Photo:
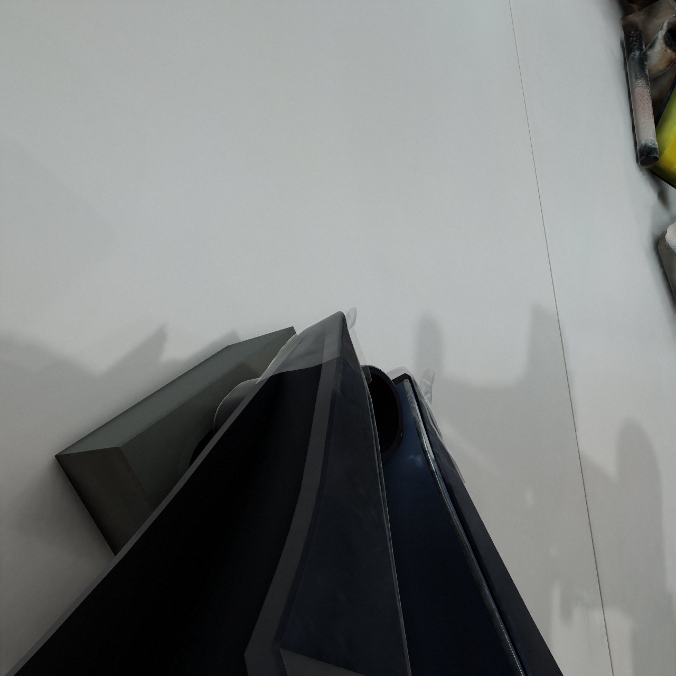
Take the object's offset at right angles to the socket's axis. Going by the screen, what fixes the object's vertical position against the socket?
Bring it lower
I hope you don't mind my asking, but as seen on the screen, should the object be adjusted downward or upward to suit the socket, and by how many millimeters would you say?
Downward, 8 mm
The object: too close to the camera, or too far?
Too close
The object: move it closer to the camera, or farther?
Farther
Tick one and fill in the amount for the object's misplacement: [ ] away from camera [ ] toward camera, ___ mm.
Toward camera, 1 mm
